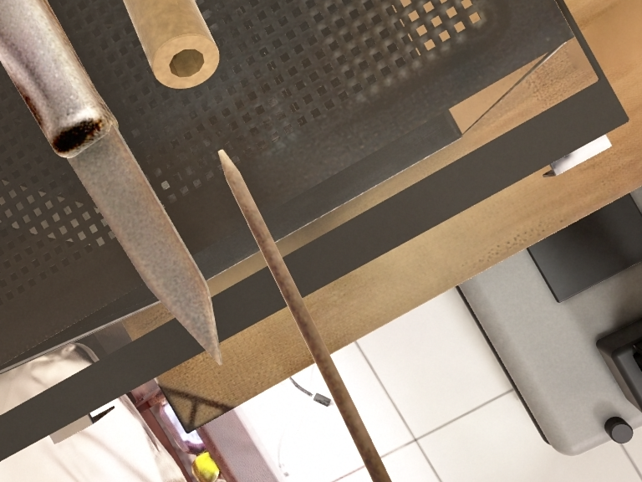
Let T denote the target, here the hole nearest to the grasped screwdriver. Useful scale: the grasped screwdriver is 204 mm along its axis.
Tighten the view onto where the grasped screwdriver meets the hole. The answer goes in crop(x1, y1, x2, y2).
crop(120, 50, 340, 270)
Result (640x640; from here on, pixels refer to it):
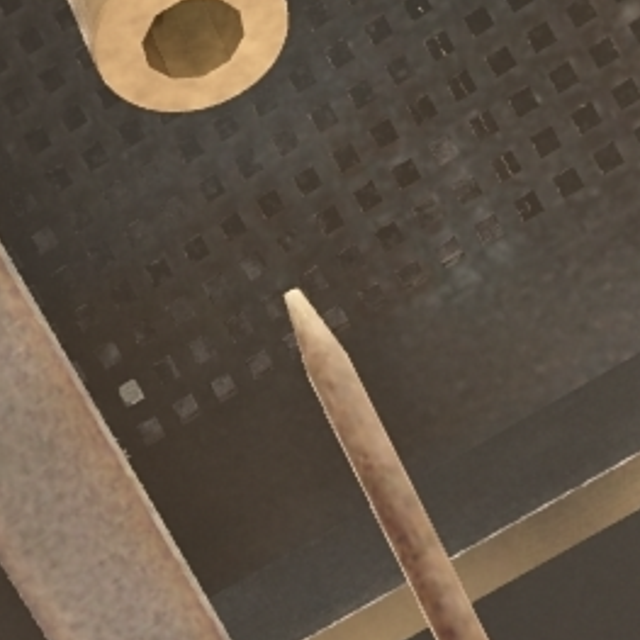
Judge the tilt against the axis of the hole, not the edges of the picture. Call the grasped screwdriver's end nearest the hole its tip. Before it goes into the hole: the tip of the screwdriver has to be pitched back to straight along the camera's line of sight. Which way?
Away from the lens
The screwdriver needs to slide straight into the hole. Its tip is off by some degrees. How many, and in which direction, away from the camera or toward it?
9.4 degrees, toward the camera.
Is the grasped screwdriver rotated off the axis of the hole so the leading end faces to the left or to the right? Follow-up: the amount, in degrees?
1.7° left
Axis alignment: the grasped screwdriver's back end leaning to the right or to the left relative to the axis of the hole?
right
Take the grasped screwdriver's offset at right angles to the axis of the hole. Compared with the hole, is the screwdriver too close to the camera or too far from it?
Too far
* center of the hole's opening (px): [193, 38]
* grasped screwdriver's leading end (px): [292, 293]
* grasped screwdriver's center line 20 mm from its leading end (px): [381, 477]
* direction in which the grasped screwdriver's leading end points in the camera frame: [-0.45, -0.87, 0.21]
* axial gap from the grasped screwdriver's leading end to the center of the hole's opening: 25.6 mm
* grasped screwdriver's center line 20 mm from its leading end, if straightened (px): [369, 466]
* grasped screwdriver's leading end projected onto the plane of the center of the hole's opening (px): [204, 96]
